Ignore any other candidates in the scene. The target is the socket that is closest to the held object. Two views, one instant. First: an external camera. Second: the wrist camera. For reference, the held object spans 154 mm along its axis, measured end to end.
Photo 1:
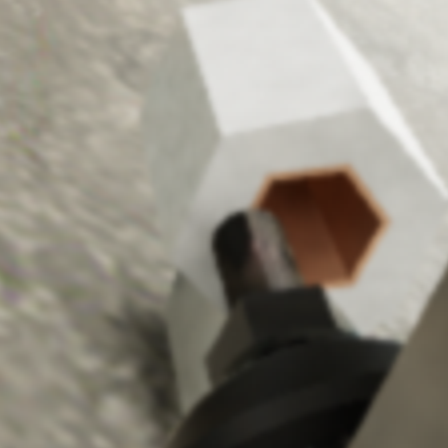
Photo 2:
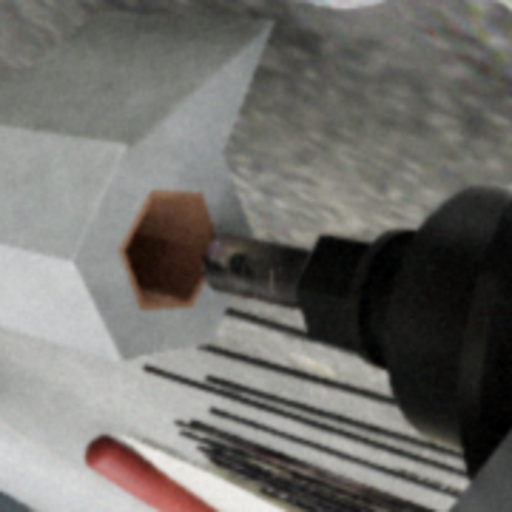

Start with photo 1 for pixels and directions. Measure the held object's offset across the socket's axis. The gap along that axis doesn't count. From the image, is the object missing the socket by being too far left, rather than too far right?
Yes
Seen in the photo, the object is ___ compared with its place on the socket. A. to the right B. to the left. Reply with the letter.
B
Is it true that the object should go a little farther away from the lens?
Yes
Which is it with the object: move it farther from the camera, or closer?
Move it farther from the camera, 3 mm.
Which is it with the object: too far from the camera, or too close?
Too close to the camera, 3 mm.
